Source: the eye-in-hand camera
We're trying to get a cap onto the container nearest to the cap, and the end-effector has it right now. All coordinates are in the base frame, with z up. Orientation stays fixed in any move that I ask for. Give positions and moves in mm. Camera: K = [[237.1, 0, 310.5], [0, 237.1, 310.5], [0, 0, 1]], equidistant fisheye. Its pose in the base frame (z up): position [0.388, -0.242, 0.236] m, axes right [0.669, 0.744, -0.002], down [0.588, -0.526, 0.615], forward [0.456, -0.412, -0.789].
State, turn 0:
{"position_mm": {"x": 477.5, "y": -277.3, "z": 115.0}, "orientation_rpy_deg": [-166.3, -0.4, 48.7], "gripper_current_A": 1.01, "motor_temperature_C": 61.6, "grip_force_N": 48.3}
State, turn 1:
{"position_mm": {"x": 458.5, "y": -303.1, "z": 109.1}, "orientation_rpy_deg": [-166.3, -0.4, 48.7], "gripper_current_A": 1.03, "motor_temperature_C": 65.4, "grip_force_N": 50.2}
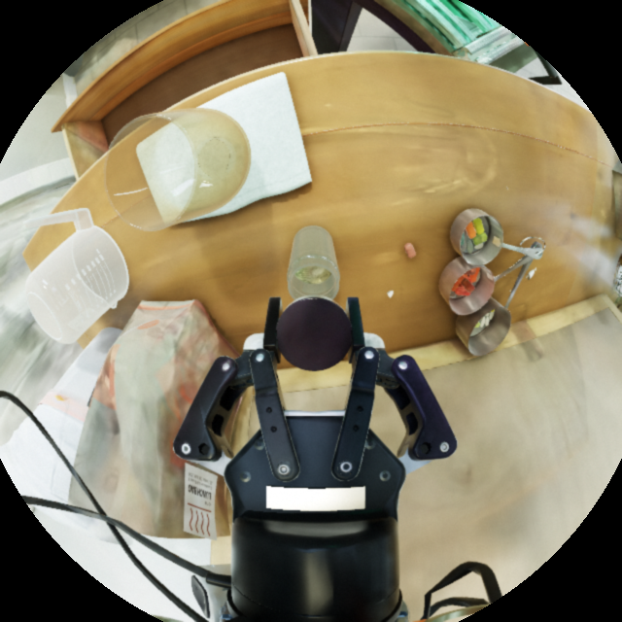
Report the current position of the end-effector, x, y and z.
{"x": 458.5, "y": -303.1, "z": 109.1}

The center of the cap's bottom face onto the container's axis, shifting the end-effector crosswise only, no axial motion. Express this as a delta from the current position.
{"x": -3.8, "y": 3.2, "z": 0.0}
